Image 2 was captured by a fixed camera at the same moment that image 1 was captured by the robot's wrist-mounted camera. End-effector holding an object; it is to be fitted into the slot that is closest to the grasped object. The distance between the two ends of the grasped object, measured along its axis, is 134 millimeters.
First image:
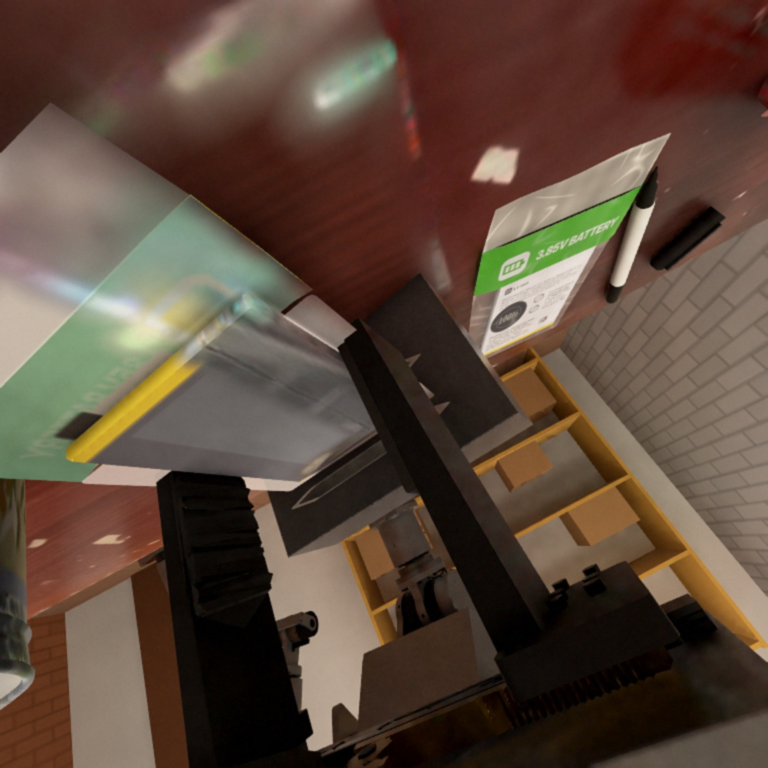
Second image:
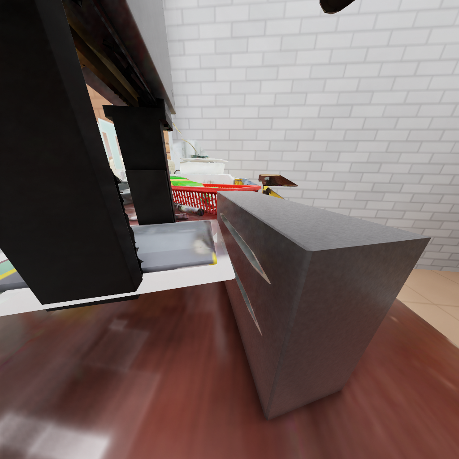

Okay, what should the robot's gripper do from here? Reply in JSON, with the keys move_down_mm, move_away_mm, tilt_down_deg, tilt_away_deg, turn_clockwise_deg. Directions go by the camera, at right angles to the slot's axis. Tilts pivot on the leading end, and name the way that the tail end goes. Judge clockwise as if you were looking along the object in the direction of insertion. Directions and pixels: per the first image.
{"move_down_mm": 5.9, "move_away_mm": 0.6, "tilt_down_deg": 5, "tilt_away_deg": 0, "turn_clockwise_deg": 0}

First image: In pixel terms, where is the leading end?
[360, 445]

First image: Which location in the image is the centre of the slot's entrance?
[364, 459]

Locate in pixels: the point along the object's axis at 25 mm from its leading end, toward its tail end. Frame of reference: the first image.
[326, 436]

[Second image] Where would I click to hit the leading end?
[223, 236]

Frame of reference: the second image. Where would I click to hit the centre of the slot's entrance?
[233, 231]

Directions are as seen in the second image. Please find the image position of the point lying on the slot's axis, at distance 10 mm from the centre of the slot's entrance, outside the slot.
[217, 232]

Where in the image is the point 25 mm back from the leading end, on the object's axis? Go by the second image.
[185, 240]

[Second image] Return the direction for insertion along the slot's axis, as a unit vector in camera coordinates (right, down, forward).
[0.97, -0.06, 0.23]

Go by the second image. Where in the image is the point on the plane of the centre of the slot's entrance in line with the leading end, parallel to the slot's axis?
[231, 235]

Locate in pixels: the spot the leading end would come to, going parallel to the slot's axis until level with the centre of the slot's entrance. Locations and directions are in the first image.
[366, 446]

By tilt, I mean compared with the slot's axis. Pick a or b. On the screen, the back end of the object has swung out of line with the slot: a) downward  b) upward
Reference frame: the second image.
a

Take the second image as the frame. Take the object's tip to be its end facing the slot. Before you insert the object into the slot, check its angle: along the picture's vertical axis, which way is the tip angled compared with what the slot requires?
Up
